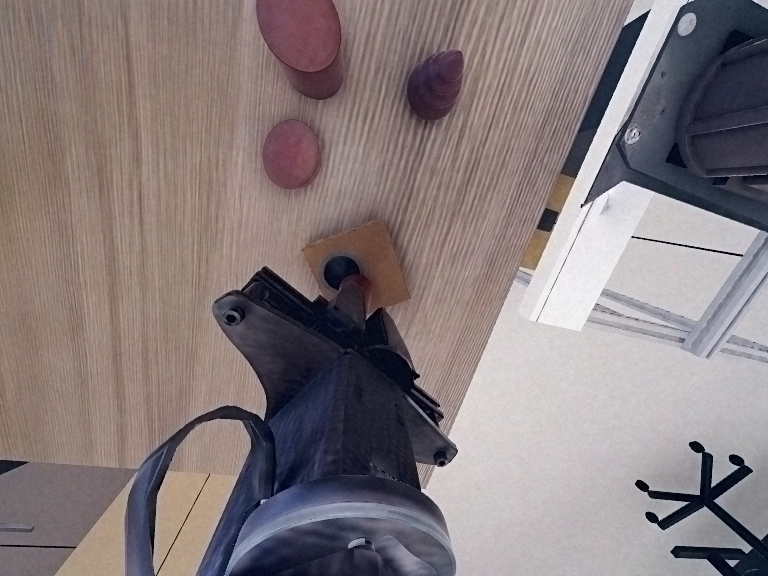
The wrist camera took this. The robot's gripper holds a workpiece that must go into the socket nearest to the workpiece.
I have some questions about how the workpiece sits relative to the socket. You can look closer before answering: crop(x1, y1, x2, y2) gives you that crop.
crop(300, 250, 430, 380)
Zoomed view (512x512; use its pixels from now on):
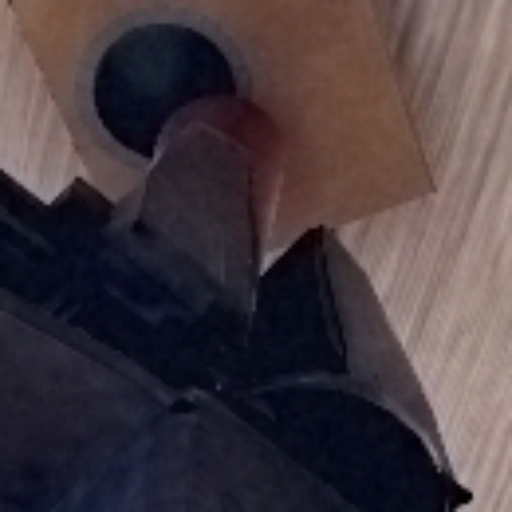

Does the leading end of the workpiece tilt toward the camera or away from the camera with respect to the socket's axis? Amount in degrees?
Away, 1 degree

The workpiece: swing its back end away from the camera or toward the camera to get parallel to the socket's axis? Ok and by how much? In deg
Away, 1 degree

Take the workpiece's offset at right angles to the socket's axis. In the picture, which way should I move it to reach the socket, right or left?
left

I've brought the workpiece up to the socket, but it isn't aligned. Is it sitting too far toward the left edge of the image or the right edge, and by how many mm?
The right edge, 11.0 mm

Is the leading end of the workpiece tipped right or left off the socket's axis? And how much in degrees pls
Left, 1 degree

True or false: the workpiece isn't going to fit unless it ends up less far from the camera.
True

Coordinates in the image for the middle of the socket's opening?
(164, 92)

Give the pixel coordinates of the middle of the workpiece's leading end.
(220, 157)

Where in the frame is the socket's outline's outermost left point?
(92, 86)

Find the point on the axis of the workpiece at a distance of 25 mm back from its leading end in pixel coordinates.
(223, 206)

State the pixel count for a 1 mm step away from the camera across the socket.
5.3

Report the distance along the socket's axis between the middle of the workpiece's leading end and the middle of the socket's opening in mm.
Unclear from this far: about 0 to 13 mm. A closer look would help.

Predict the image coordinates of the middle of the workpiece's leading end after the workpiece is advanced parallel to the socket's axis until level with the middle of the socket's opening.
(220, 156)
